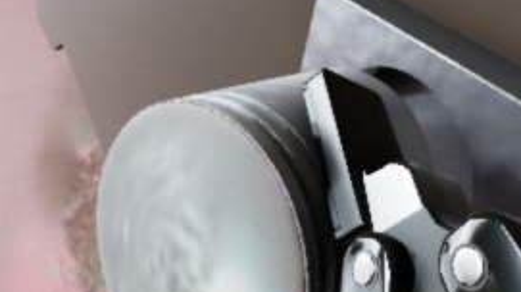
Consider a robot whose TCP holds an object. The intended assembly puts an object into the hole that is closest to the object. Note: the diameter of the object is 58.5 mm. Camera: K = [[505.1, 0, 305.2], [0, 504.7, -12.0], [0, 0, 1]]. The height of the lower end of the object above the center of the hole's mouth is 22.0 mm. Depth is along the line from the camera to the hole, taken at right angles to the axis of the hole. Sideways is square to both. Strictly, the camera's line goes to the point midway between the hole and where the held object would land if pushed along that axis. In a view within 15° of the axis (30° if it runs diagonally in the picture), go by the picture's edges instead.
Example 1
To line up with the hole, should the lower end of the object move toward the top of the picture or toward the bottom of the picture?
down
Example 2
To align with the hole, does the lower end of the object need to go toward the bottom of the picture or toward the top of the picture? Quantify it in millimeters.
5 mm down
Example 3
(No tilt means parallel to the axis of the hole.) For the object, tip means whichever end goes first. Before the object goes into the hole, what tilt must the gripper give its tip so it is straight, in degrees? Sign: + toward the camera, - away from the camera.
+18°
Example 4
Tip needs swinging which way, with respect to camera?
Toward the camera.
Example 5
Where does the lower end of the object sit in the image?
(343, 160)
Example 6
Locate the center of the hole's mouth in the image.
(392, 152)
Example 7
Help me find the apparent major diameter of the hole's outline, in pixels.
188
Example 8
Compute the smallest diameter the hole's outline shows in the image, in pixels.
126
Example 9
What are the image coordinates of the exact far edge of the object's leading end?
(278, 194)
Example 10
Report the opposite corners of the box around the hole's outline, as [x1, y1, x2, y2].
[330, 66, 472, 242]
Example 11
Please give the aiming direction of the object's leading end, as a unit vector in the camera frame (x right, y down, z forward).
[0.54, 0.03, 0.84]
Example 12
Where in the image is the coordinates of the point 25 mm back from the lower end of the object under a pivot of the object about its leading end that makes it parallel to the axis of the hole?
(282, 190)
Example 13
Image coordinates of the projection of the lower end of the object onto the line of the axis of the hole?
(349, 175)
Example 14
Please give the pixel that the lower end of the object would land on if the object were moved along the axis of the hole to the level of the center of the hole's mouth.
(387, 139)
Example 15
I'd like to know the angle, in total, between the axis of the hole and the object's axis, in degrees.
18
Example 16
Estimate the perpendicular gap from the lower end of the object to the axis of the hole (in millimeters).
5
